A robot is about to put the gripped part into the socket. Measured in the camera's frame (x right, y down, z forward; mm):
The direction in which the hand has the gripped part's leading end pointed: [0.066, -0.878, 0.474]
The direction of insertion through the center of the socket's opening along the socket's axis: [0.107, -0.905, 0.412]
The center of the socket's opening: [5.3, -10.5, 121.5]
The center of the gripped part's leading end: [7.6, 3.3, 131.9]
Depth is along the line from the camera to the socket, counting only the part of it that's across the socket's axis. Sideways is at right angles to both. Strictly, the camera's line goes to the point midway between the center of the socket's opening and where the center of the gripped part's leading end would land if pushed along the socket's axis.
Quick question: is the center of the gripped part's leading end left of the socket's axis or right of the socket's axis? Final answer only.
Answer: Right
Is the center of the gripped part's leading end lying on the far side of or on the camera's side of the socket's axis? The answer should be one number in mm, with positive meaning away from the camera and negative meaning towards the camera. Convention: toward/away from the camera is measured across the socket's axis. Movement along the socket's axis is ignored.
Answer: 15.2
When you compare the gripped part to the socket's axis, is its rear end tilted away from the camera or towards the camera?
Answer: Towards
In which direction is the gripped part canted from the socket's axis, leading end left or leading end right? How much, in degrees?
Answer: Left, 2°
